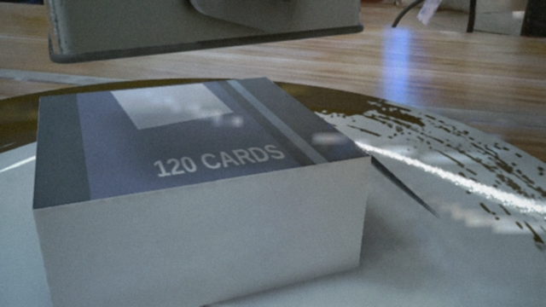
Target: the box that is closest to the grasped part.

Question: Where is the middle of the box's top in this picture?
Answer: x=187, y=121
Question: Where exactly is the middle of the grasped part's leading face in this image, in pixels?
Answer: x=199, y=34
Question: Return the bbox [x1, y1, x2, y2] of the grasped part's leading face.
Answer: [48, 15, 370, 67]
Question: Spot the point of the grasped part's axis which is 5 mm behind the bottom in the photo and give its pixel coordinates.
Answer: x=197, y=15
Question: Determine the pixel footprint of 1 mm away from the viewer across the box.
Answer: 1.2
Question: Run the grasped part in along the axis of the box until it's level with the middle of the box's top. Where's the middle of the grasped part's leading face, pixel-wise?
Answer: x=202, y=131
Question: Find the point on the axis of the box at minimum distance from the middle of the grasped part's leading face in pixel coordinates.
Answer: x=182, y=29
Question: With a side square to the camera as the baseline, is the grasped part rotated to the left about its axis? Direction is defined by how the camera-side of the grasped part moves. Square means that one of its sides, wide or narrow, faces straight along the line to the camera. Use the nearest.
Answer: no
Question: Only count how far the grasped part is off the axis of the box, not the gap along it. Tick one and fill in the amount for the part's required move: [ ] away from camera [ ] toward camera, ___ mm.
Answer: Away from camera, 7.9 mm
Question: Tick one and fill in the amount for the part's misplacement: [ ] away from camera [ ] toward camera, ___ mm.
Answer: Toward camera, 7.9 mm
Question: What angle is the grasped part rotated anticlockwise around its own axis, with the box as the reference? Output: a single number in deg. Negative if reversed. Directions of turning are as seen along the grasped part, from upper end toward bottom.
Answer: +2
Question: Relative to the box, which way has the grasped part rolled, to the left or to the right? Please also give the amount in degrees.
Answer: right, 2°
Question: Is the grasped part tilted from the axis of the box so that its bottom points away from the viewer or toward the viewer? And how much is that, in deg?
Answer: toward, 4°
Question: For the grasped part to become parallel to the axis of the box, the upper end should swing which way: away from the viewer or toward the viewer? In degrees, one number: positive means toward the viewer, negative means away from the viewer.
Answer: +4
